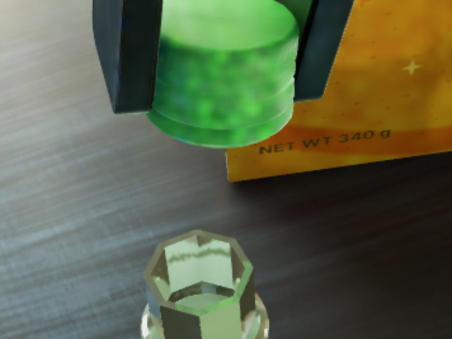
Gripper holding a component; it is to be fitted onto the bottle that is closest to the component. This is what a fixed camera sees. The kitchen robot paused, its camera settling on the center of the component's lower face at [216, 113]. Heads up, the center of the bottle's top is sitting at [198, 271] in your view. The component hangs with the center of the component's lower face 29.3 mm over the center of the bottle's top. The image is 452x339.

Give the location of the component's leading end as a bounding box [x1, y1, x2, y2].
[143, 78, 290, 152]

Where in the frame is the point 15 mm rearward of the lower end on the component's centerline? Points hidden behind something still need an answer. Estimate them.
[221, 34]

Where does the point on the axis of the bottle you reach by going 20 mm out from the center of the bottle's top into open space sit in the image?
[189, 199]

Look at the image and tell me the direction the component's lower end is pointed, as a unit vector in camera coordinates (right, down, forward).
[0.00, 0.83, 0.56]

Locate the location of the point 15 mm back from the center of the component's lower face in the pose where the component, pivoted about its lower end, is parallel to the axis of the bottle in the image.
[211, 45]

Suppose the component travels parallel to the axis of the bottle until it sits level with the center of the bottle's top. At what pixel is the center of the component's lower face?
[225, 223]

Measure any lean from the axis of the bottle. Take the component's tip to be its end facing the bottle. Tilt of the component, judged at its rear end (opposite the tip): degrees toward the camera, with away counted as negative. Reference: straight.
-12°

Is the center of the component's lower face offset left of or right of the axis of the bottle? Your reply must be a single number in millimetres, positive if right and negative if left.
6

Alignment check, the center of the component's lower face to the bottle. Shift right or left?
Left

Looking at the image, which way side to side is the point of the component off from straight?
Left

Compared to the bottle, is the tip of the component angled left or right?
Left.

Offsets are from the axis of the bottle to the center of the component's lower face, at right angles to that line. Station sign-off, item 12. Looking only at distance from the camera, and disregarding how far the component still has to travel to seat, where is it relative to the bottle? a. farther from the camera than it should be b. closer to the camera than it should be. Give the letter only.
a

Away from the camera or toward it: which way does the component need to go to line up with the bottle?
toward
